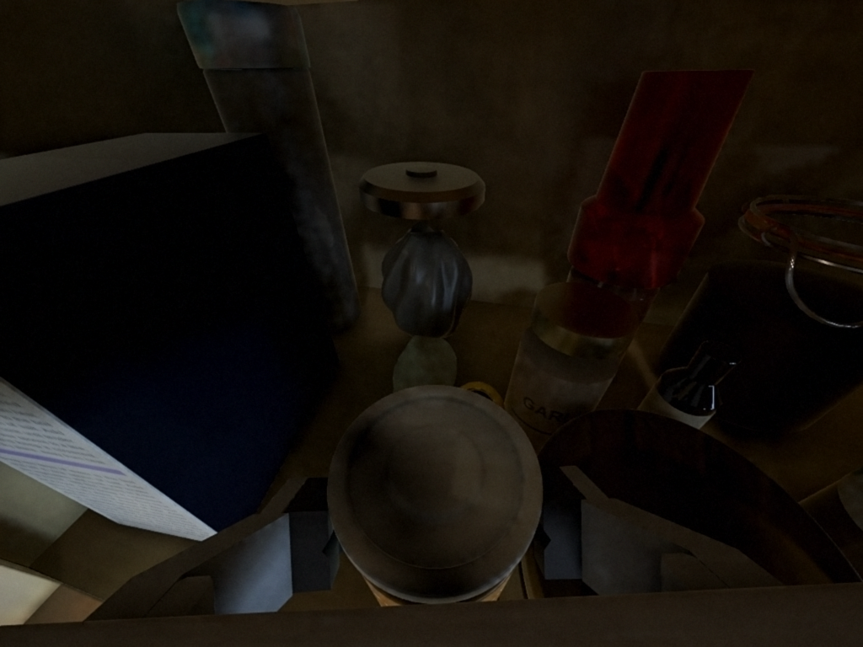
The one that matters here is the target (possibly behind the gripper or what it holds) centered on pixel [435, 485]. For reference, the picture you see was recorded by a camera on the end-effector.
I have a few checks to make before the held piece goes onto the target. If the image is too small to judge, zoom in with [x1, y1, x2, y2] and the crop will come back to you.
[270, 287, 630, 647]
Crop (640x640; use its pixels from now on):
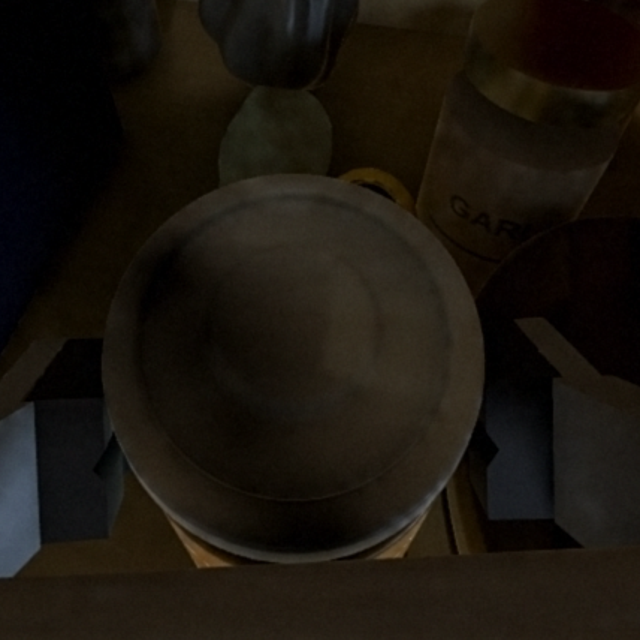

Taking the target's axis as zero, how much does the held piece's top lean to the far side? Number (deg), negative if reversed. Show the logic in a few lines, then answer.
If it were straight, the held piece would be seen about 25° from end-on
It's seen about 29° from end-on
Its top leans 29 - 25 = 4° to the far side, so its lower end points to the near side
Answer: 4

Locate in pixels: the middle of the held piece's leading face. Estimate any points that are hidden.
(292, 327)

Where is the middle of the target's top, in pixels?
(294, 352)

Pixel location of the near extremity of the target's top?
(298, 580)

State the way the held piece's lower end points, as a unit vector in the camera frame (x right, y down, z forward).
[0.01, 0.81, 0.58]

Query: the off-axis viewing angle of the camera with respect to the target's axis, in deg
23°

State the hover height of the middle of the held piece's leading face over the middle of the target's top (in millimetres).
7.4 mm

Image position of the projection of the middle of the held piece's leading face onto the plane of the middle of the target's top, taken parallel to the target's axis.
(293, 351)

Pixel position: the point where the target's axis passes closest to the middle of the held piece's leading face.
(293, 329)
